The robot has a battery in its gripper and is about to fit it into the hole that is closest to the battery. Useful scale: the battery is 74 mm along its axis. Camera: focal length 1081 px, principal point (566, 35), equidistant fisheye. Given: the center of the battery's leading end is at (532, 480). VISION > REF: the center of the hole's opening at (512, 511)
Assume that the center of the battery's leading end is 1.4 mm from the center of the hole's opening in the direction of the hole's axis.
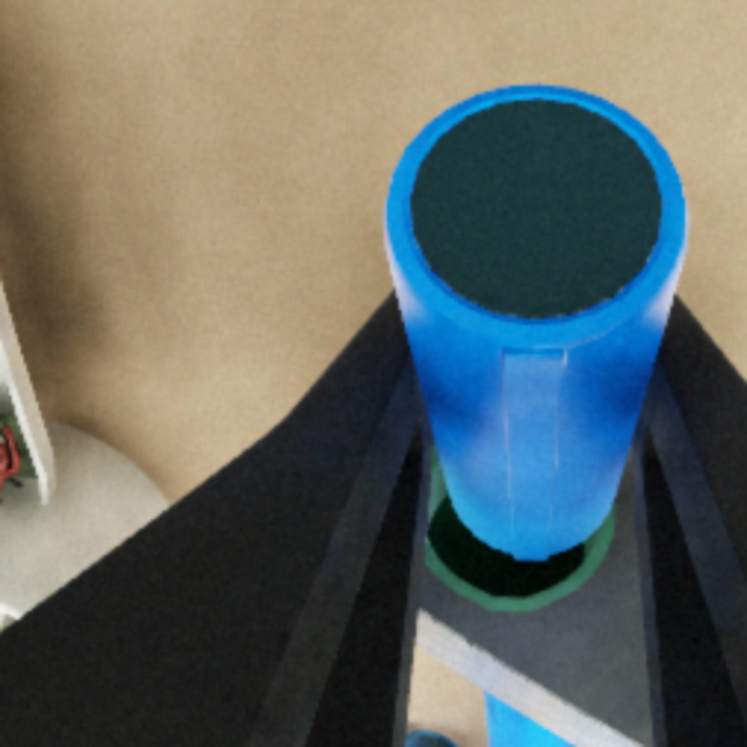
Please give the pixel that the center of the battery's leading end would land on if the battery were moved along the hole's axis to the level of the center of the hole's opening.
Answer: (531, 483)
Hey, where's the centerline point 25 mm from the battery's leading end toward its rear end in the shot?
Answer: (532, 422)
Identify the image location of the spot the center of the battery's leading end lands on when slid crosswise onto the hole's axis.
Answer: (512, 508)
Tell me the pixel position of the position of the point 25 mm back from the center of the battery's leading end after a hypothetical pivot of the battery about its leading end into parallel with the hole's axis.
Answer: (547, 416)
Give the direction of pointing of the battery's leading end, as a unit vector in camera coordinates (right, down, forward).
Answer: [-0.03, 0.62, 0.78]
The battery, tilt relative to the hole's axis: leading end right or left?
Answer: right
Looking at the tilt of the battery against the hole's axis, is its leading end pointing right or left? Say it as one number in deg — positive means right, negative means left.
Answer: 3.2
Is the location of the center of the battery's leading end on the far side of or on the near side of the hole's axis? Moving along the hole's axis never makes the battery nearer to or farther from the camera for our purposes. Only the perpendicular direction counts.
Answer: far side
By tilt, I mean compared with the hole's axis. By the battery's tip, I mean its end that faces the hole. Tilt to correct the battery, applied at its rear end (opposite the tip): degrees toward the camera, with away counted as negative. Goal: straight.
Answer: -2.5°
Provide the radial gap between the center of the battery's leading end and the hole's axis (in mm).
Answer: 5 mm
